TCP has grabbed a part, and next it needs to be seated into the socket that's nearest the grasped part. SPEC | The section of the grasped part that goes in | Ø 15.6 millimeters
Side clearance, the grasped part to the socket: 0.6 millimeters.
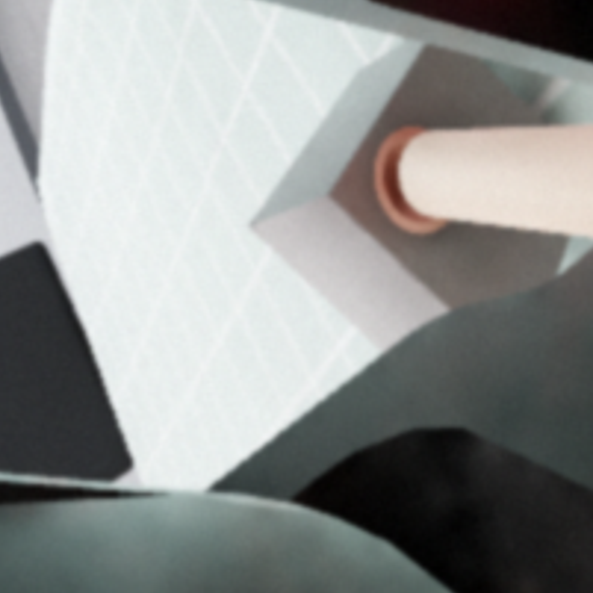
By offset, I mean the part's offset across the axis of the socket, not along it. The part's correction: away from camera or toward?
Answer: Away from the camera.
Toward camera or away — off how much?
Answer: 2.7 mm toward the camera.
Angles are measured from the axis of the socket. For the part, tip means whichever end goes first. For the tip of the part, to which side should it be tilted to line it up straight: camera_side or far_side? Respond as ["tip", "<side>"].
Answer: ["tip", "camera_side"]
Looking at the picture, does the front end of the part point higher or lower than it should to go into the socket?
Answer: higher
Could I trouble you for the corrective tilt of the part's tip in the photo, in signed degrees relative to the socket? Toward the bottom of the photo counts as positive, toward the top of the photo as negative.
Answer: +11°
